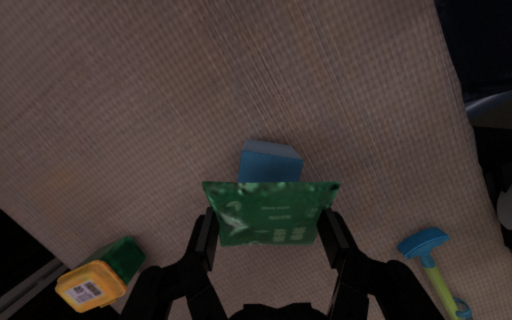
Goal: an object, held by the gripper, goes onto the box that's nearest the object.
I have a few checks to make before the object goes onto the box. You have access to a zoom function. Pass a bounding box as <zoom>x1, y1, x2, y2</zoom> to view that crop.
<zoom>190, 80, 410, 300</zoom>
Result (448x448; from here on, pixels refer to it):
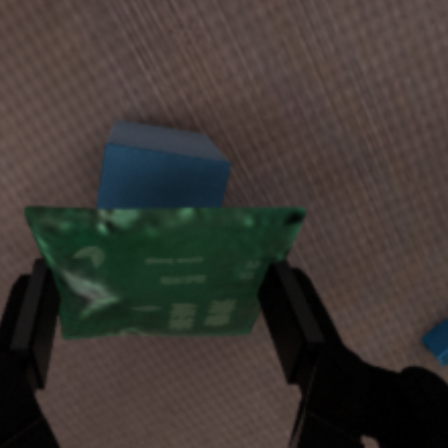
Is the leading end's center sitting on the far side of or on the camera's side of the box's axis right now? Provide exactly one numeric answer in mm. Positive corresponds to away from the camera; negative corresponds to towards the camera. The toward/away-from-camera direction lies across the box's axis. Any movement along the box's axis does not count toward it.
-4
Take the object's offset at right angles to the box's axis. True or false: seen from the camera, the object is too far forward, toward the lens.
True
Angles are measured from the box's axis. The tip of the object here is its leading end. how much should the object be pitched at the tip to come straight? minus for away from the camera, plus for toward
-28°
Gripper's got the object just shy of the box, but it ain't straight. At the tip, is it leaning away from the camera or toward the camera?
Toward
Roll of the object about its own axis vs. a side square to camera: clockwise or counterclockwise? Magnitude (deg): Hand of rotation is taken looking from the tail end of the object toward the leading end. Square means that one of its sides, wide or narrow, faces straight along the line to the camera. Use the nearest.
6 degrees clockwise
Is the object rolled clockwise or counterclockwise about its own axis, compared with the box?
counterclockwise
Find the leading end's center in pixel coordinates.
(161, 280)
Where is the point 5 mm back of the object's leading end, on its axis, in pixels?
(162, 292)
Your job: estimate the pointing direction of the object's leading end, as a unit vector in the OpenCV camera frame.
[-0.02, -0.69, 0.72]
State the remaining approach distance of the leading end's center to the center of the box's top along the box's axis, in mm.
Can't tell exactly at this size: probably 49 to 71 mm. A closer look would help.
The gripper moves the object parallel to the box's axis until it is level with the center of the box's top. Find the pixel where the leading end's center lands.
(154, 215)
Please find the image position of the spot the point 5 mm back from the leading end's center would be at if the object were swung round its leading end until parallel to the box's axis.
(161, 287)
